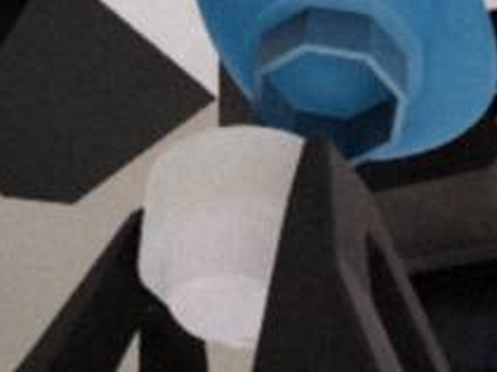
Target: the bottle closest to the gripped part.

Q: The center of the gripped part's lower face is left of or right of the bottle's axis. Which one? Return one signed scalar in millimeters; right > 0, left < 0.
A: -11.5

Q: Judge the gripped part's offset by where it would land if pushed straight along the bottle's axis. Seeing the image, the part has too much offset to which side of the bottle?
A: The left

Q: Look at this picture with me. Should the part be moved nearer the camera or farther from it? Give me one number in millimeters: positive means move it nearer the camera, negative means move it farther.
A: +12.1 mm

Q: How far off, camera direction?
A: 12.1 mm too far from the camera.

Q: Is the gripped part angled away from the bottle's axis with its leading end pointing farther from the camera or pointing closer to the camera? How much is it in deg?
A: Closer, 7 degrees

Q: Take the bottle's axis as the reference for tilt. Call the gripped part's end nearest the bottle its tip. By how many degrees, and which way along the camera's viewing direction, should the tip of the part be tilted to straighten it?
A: 7° away from the camera

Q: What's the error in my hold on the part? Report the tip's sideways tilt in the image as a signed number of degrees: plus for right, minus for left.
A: -10°

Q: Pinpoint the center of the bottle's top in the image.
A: (326,108)

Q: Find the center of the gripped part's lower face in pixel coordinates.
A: (243,189)

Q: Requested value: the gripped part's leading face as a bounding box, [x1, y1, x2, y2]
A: [146, 125, 340, 246]

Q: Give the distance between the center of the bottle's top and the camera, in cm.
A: 15.1 cm

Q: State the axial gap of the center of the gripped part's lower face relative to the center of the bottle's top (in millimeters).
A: 8.6 mm

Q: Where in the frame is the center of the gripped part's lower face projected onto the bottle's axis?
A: (323,146)

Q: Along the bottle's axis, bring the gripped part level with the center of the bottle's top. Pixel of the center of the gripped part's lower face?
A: (250,151)
